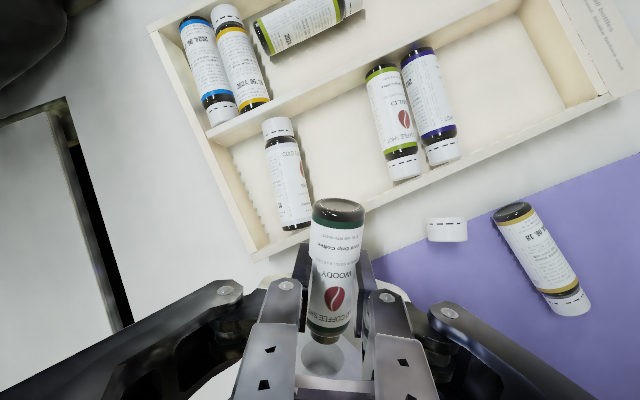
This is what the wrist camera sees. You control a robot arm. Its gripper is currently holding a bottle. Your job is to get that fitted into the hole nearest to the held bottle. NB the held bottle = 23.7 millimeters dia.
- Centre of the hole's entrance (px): (322, 356)
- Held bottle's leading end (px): (325, 332)
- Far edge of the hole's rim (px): (324, 339)
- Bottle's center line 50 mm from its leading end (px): (334, 245)
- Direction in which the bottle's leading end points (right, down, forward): [-0.08, 0.95, 0.29]
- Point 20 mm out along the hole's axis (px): (326, 326)
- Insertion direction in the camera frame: [-0.09, 0.96, 0.25]
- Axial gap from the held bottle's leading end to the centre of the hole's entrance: 22.2 mm
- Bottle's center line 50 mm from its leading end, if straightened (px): (335, 243)
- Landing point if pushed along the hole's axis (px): (321, 366)
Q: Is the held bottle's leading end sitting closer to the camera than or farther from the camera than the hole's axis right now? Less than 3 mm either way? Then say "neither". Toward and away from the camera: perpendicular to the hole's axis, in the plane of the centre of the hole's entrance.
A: Closer
